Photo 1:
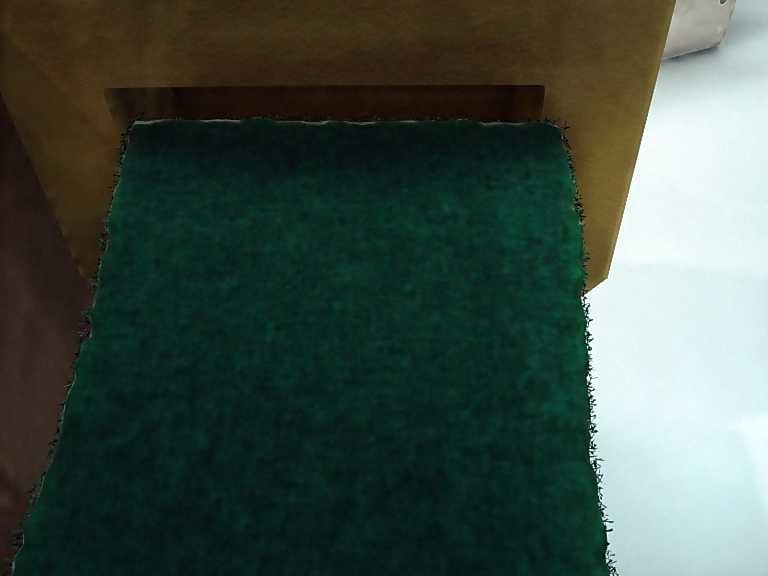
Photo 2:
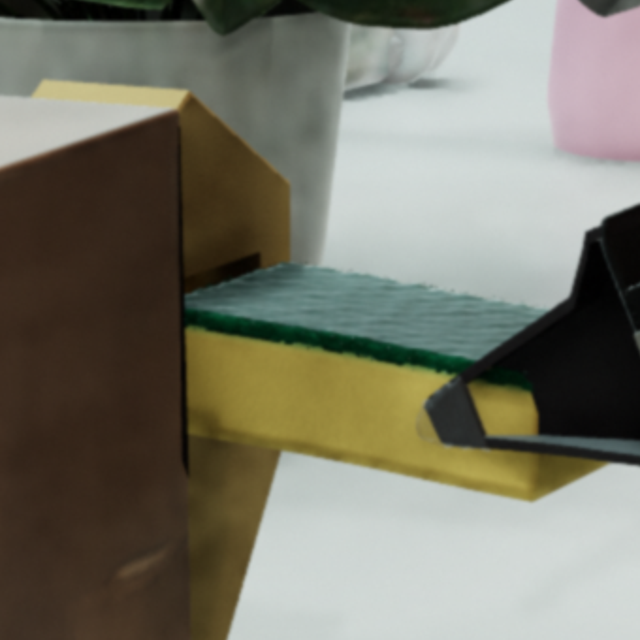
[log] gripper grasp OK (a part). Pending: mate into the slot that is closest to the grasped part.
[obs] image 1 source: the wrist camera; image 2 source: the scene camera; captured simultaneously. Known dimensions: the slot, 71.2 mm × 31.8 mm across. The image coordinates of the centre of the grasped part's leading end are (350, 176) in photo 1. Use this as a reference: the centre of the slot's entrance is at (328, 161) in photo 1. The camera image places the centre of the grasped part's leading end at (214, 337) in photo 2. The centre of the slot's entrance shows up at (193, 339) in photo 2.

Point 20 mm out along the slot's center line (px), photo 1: (319, 244)
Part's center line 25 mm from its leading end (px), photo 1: (341, 294)
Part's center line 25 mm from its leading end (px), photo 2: (305, 355)
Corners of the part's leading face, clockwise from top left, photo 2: (149, 300), (283, 256), (274, 373), (141, 424)
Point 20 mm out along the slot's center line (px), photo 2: (266, 346)
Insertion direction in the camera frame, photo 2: [-0.88, -0.07, 0.47]
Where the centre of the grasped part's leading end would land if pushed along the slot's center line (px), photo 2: (200, 336)
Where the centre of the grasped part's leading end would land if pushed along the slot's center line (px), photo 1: (351, 162)
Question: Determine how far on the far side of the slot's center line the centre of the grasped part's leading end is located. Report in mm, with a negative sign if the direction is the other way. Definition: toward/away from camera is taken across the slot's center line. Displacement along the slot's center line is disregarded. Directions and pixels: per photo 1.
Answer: -1
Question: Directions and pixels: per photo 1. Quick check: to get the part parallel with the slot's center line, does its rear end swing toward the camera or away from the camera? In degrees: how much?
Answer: 4° toward
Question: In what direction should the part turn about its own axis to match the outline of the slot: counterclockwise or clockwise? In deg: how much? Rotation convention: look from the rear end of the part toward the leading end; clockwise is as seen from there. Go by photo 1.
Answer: 1° counterclockwise
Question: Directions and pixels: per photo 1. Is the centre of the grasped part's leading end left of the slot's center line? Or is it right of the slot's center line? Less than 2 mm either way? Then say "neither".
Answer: Right
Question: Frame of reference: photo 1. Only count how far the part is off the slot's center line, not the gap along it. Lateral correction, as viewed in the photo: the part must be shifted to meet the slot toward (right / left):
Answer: Left
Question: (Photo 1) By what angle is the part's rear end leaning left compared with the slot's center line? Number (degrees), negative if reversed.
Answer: -1
